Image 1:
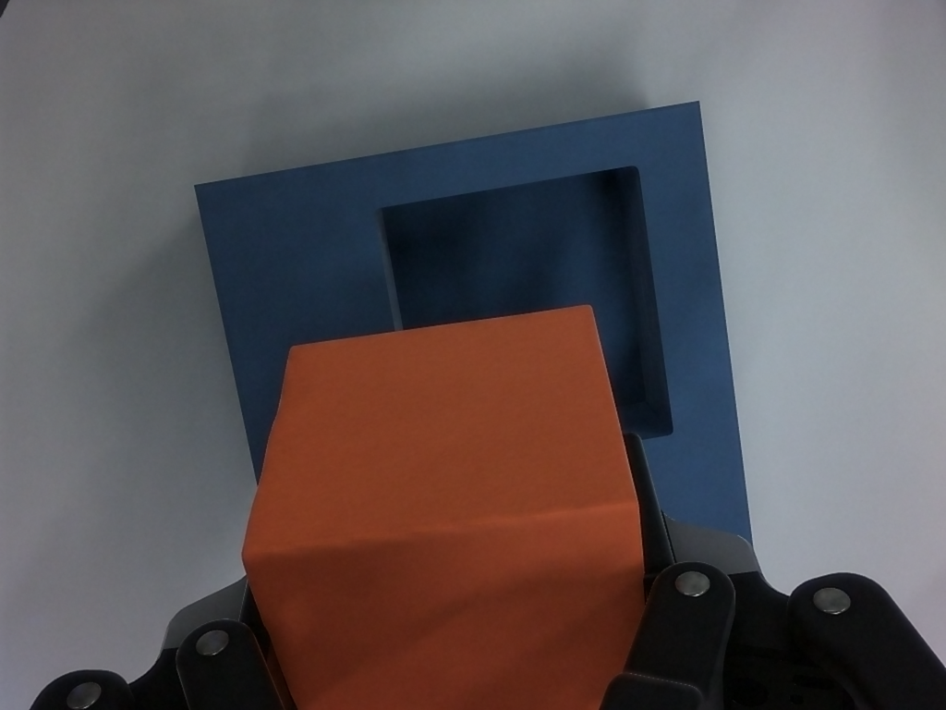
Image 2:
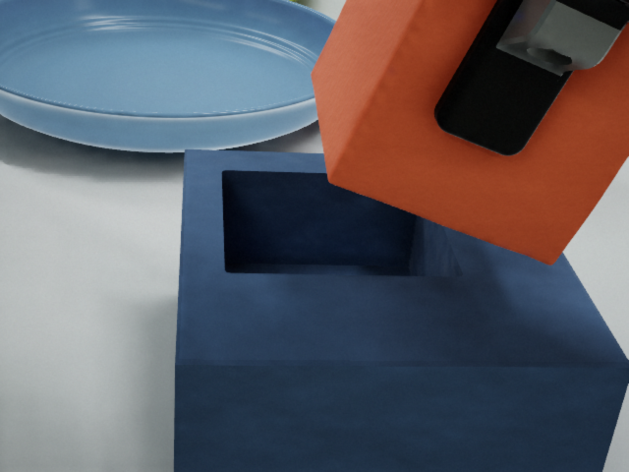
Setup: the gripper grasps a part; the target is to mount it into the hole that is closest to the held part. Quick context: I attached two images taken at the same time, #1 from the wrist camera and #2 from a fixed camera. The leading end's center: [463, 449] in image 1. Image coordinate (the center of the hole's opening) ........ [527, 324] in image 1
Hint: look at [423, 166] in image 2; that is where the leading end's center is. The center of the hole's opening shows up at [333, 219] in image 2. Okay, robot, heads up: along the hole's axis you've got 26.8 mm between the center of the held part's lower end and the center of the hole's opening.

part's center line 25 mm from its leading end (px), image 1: [465, 529]
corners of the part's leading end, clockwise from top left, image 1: [289, 344], [591, 301], [616, 542], [353, 576]
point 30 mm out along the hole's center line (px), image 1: [539, 348]
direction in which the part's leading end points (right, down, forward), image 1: [-0.03, -0.53, 0.85]
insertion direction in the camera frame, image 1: [-0.04, -0.19, 0.98]
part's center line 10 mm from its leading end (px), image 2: [442, 134]
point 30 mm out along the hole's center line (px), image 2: [343, 123]
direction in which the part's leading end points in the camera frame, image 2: [-0.43, 0.77, 0.47]
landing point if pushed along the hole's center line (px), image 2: [410, 254]
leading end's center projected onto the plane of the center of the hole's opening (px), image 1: [460, 418]
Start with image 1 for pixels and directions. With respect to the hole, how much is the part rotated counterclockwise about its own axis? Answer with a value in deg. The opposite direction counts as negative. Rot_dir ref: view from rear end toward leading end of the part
-0.3
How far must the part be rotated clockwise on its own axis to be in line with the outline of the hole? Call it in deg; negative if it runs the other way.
-0.3
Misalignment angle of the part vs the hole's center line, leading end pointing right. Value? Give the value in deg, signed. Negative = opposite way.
0.4
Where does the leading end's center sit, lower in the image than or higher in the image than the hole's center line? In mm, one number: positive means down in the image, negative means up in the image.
22.1
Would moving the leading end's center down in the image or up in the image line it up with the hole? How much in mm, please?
22.1 mm up
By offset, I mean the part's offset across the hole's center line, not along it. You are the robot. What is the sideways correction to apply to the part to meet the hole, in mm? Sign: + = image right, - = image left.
+15.5 mm
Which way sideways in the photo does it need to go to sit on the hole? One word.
right
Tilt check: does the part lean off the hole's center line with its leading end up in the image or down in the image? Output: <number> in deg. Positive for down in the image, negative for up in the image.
-21.1
